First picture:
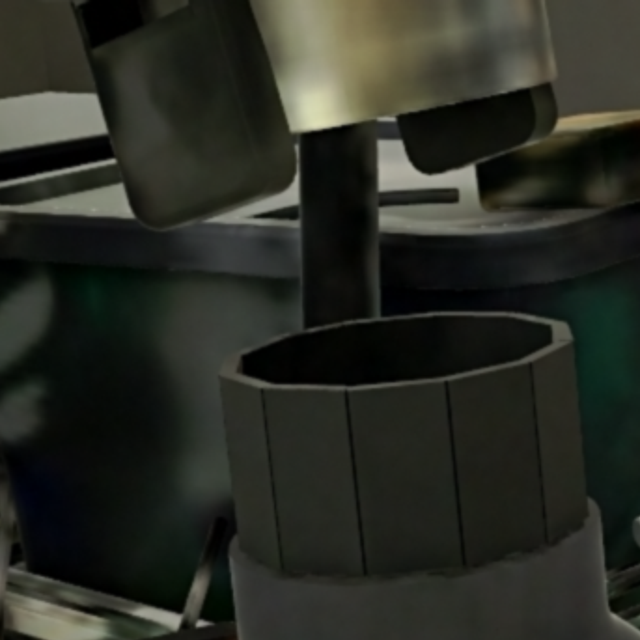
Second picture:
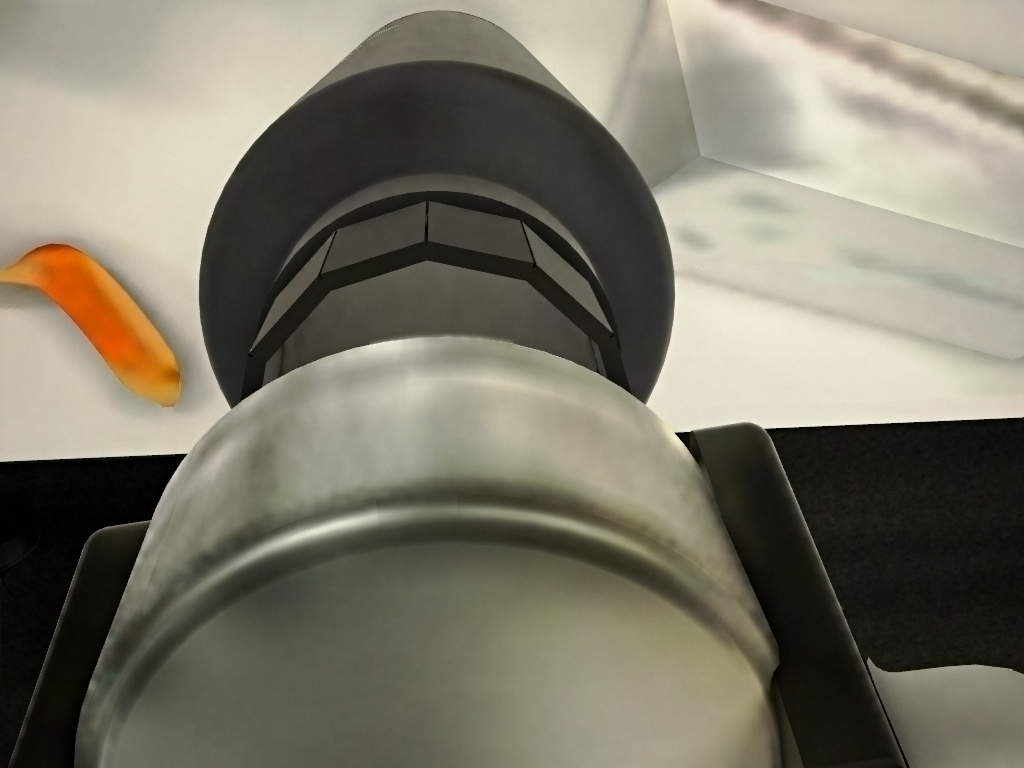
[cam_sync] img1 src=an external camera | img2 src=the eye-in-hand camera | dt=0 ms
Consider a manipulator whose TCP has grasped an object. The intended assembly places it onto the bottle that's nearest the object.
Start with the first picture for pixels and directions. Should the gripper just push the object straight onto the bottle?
Not yet. Swing the object's tail end 5° to the right and 4° nearer to the camera, pivoting on its leading end. Shift the object 2.3 mm to the right and 2.0 mm nearer to the camera. Then guide it straight on.
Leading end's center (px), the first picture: (354, 117)
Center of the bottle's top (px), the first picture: (395, 346)
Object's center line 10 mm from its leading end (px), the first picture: (338, 35)
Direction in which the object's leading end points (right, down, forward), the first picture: [0.19, 0.98, 0.12]
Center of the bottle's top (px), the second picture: (438, 443)
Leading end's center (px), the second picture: (440, 601)
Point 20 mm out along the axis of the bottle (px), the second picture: (436, 526)
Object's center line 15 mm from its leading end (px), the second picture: (444, 722)
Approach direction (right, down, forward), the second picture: [-0.05, -0.33, 0.94]
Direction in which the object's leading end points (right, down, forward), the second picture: [-0.08, -0.44, 0.90]
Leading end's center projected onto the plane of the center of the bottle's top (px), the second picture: (442, 469)
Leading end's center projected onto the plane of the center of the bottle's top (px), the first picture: (377, 345)
